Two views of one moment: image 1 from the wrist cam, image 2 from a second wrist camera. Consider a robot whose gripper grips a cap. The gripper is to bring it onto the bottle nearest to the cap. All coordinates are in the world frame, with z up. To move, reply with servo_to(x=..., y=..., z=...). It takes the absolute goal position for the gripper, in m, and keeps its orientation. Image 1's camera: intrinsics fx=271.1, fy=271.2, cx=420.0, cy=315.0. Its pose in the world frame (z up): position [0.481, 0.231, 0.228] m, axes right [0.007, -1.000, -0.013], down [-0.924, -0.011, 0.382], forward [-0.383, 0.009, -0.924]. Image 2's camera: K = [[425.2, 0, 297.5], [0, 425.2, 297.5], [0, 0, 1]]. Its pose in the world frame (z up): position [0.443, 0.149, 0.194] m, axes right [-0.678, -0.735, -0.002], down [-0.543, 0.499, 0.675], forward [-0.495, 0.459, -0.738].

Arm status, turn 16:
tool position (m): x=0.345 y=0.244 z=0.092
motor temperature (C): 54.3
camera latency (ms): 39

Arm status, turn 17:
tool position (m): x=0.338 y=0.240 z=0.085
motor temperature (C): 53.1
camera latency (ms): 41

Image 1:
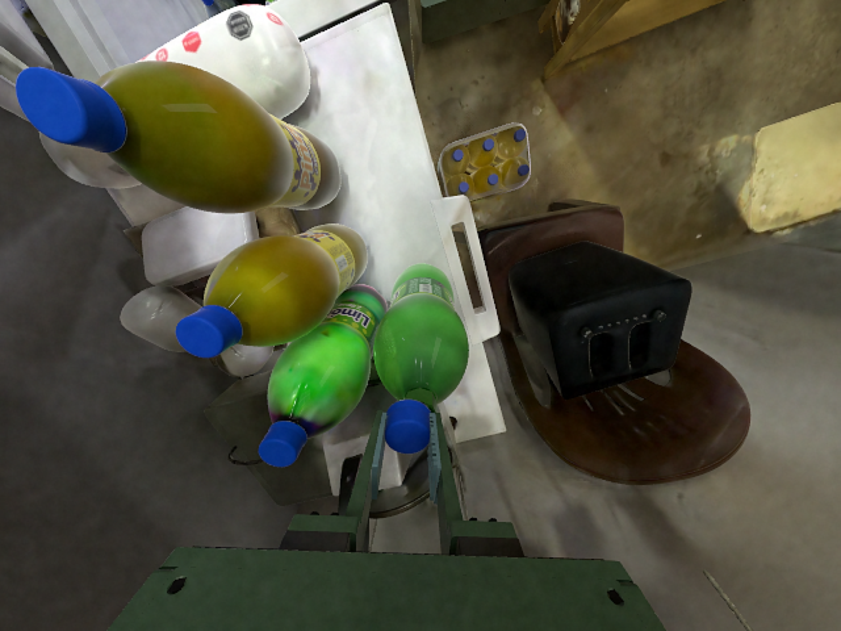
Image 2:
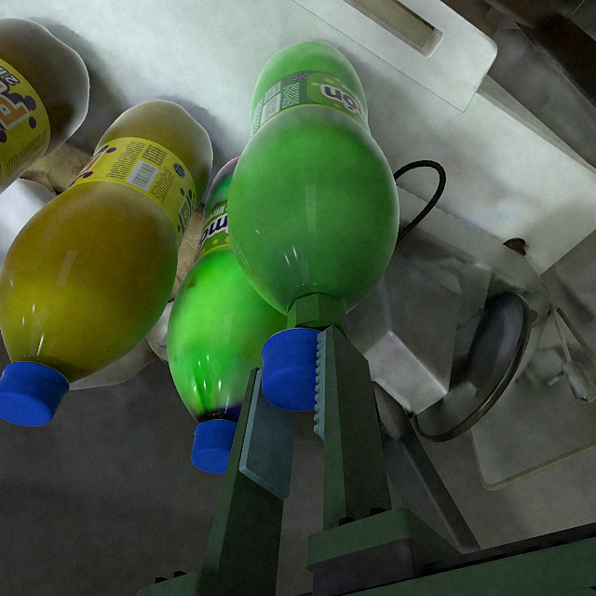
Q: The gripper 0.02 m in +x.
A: servo_to(x=0.358, y=0.240, z=0.085)
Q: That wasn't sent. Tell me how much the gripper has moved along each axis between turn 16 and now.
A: x=-0.007 y=-0.004 z=-0.007
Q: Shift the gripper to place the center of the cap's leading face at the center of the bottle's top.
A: servo_to(x=0.335, y=0.232, z=0.080)
